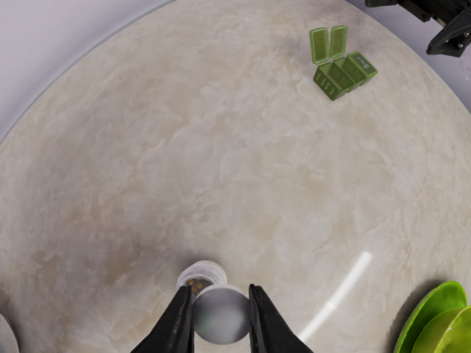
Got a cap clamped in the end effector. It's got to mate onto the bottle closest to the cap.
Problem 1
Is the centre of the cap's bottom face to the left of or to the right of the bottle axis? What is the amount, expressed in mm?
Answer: right, 14 mm
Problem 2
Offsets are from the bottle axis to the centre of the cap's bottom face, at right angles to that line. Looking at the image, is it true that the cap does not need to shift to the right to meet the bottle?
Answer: Yes
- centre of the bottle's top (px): (198, 295)
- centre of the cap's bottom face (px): (222, 310)
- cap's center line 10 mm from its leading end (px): (222, 316)
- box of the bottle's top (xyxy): [177, 276, 218, 314]
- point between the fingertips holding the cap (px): (221, 296)
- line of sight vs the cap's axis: 15°
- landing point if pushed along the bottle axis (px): (222, 300)
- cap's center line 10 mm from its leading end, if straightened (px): (221, 317)
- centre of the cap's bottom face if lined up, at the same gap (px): (193, 305)
